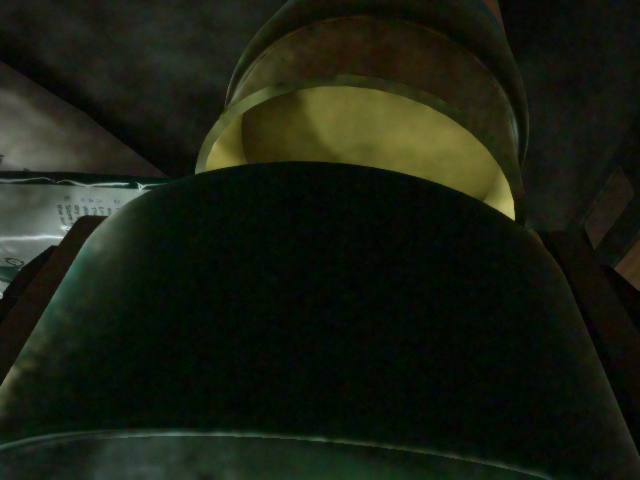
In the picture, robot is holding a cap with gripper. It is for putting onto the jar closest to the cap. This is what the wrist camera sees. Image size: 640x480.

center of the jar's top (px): (348, 229)
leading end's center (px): (316, 354)
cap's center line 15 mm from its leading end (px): (308, 465)
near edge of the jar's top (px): (384, 77)
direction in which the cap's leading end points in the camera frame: [0.06, -0.71, 0.70]
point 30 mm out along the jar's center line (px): (314, 378)
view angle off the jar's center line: 47°
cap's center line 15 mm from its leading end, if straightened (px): (290, 464)
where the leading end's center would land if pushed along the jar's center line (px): (346, 227)
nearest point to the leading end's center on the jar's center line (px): (319, 356)

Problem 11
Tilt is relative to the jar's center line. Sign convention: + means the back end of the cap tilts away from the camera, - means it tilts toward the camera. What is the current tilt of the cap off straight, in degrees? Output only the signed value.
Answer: -4

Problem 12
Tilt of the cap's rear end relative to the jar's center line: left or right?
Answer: right

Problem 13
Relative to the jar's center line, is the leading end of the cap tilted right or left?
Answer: left

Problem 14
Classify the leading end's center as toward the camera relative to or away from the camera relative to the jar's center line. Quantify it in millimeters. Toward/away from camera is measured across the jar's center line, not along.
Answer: toward, 1 mm
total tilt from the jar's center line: 9°
